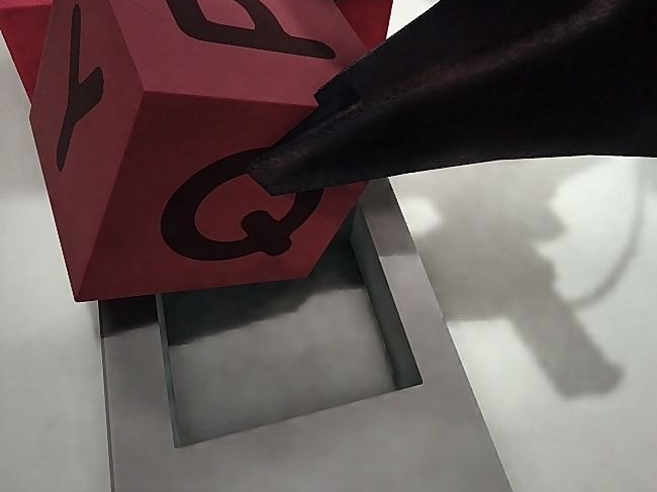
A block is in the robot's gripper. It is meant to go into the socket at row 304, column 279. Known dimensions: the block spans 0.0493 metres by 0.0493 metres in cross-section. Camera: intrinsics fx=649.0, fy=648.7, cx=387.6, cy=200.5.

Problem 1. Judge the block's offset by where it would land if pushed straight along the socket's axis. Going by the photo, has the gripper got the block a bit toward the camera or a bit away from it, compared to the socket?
A bit away from the camera, 23.5 mm.

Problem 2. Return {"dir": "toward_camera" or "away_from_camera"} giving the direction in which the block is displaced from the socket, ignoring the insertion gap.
{"dir": "away_from_camera"}

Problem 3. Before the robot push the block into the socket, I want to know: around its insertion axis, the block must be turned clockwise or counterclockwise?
Clockwise

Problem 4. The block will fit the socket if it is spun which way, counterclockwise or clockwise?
clockwise

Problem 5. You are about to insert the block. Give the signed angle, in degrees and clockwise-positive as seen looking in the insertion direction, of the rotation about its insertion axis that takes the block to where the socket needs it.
+9°

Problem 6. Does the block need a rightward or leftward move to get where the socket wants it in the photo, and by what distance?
Rightward, 20.8 mm

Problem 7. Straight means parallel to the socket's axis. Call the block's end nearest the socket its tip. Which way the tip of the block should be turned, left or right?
It should be turned to the right.

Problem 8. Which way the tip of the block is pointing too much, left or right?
It points too much to the left.

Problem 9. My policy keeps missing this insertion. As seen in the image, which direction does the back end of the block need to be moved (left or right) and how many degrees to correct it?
Left, 22 degrees

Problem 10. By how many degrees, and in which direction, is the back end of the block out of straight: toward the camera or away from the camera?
7°, away from the camera

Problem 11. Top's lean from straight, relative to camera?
7° away from the camera.
